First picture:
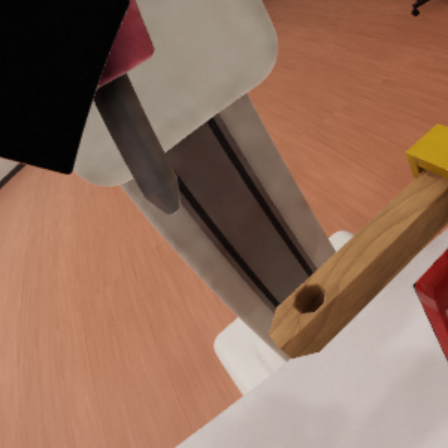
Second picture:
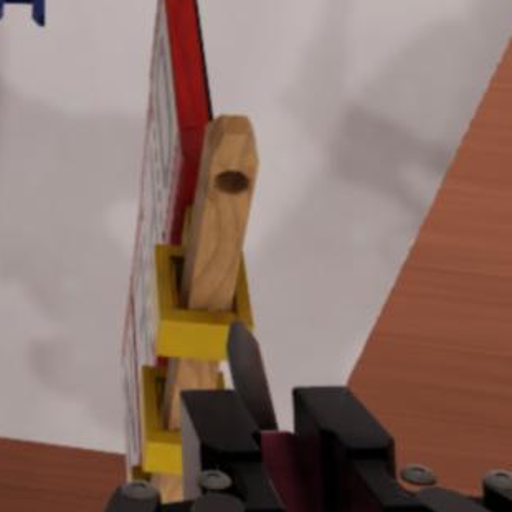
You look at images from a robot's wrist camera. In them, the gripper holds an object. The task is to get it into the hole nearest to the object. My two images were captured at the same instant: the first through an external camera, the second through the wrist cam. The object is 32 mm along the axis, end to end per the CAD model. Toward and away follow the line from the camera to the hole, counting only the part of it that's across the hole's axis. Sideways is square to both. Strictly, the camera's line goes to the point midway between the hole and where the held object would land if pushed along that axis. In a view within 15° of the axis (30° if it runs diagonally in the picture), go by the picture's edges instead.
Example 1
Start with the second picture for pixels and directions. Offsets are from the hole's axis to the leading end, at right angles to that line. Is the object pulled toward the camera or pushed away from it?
pulled
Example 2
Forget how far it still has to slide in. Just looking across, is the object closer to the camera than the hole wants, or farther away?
closer
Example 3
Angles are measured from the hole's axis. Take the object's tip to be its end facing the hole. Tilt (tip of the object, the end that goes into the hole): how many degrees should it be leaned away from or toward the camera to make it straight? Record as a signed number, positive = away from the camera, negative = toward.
9°
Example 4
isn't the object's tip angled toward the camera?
yes
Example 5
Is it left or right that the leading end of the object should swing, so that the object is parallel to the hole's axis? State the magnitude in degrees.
5° right
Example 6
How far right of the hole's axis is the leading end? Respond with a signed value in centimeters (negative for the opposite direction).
-0.25
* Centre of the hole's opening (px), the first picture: x=309, y=298
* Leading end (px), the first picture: x=174, y=210
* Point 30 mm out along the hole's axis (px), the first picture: x=229, y=188
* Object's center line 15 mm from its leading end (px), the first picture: x=120, y=110
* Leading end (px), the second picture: x=236, y=322
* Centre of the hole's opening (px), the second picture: x=231, y=182
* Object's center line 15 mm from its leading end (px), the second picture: x=257, y=418
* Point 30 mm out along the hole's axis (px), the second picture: x=252, y=325
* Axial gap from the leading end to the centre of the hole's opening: 3.53 cm
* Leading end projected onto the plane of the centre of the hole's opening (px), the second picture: x=213, y=151
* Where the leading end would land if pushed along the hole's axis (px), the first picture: x=290, y=340
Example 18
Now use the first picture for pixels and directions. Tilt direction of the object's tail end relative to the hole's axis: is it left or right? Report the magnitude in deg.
8° right
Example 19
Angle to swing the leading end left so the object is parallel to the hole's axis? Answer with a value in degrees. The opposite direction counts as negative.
-8
